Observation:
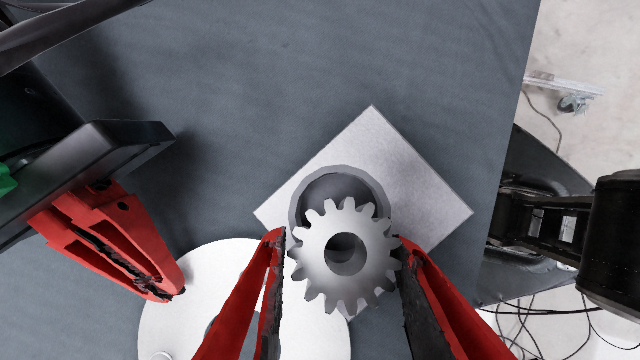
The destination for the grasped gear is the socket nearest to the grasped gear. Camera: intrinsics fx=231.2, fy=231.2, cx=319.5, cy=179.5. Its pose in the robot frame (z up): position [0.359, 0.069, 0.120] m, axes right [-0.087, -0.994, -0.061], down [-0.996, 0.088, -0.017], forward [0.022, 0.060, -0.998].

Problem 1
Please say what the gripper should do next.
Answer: Swing the grasped gear's rear end 4 degrees to the left and 10 degrees toward the bottom of the picture, pivoting on its leading end. Shift the grasped gear 13 mm toward the top of the picture. Then slide it straight in.

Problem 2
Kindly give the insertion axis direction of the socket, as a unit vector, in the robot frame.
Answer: [0.00, 0.00, -1.00]

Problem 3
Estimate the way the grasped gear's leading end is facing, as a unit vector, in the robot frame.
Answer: [-0.16, 0.08, -0.98]

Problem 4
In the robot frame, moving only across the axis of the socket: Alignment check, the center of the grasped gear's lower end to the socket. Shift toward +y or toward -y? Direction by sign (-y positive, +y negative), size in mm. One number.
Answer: 1

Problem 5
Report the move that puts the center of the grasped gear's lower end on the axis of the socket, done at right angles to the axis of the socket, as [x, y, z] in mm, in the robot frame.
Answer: [13.4, -1.3, 0.0]
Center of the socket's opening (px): [338, 215]
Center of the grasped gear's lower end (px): [339, 246]
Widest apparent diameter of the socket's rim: 89 px
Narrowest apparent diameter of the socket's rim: 87 px
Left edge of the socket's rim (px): [295, 215]
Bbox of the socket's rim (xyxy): [295, 172, 383, 260]
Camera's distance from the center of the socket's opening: 11.8 cm
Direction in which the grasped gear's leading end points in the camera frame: [-0.01, 0.18, 0.98]

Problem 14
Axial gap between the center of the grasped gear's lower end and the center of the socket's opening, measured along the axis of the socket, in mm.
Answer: Can't tell exactly from nearly end-on: about 0 to 9 mm. A side view would help.
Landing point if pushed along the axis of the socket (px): [338, 242]
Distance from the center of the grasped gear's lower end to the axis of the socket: 13 mm
